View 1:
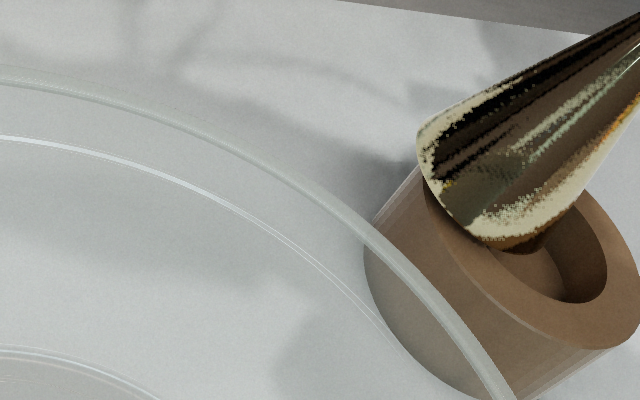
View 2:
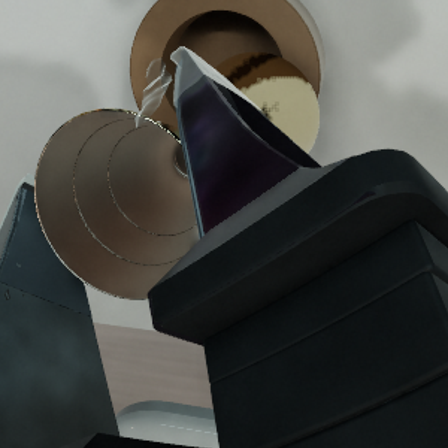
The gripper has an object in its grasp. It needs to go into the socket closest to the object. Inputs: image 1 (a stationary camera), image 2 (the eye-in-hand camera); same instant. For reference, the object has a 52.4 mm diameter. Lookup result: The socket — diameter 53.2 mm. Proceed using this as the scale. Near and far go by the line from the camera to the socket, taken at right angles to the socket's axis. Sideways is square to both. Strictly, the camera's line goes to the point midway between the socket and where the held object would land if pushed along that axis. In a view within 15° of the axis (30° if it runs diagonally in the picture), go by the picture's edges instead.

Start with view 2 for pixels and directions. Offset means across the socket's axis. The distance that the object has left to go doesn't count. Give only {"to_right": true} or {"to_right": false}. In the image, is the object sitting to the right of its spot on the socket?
{"to_right": true}
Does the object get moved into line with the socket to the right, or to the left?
left
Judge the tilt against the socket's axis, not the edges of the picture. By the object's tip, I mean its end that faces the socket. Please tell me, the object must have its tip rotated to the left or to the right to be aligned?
To the left.
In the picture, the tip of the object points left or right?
right
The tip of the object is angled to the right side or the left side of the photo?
It is angled to the right side.
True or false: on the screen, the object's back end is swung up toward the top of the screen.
True
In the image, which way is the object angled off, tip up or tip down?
Tip down
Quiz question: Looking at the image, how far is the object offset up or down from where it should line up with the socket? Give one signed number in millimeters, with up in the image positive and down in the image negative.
-15.6 mm
